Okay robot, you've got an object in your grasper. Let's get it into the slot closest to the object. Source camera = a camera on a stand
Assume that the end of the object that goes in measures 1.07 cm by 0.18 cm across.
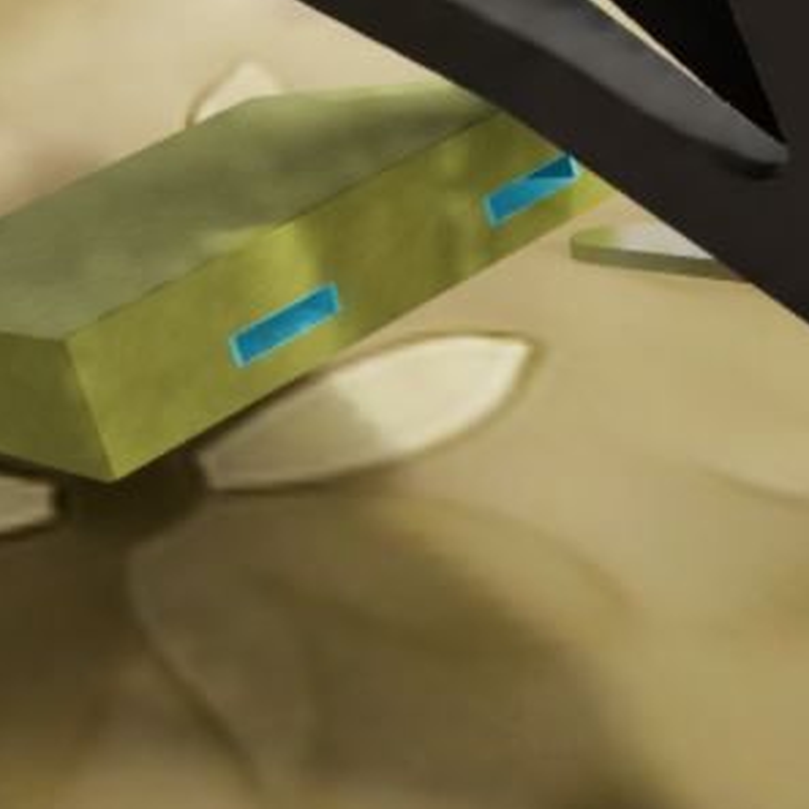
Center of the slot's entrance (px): [532, 187]
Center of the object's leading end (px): [584, 239]
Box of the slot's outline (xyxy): [488, 153, 575, 222]
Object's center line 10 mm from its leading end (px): [671, 248]
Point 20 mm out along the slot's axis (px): [702, 185]
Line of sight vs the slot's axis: 46 deg
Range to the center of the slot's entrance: 17.8 cm
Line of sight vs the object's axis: 49 deg
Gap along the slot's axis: 5.2 mm
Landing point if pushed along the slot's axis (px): [543, 238]
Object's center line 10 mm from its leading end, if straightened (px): [669, 241]
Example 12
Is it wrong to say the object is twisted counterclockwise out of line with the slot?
Yes
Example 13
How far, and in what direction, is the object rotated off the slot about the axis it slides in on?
12 degrees clockwise
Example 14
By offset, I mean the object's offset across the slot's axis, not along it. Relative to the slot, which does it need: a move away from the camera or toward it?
toward
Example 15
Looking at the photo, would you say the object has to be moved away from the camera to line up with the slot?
No
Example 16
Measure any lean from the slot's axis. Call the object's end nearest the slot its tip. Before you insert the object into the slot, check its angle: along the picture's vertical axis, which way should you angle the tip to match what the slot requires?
Down
